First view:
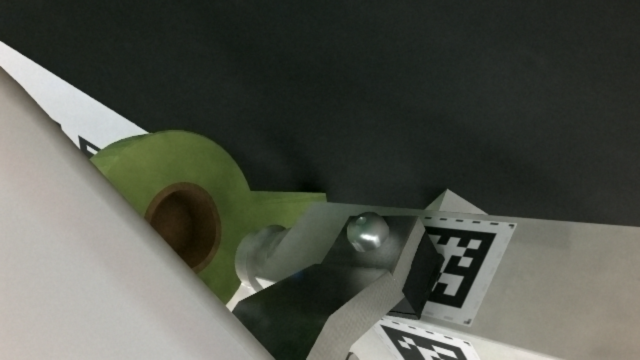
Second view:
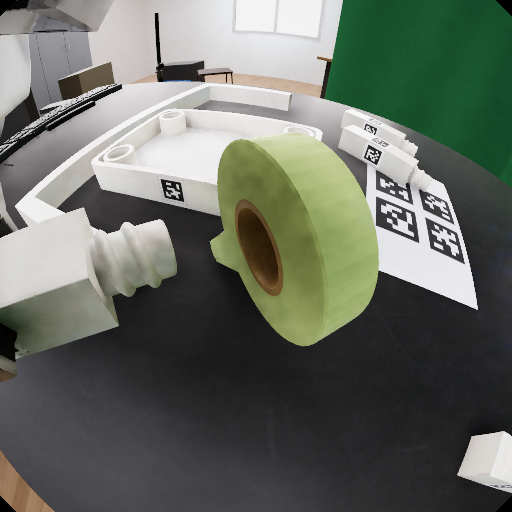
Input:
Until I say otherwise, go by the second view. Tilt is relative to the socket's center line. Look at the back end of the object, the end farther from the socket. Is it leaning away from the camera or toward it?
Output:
Toward it

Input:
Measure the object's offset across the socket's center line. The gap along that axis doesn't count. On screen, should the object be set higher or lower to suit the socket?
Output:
lower

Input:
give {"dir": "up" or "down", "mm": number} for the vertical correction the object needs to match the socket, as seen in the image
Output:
{"dir": "down", "mm": 10.7}

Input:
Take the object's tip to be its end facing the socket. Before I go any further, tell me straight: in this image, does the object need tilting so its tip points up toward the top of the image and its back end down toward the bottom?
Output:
Yes

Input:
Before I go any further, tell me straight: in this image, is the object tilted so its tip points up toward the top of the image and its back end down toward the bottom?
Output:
No

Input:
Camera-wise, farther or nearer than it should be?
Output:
Farther

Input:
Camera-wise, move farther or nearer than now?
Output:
Nearer
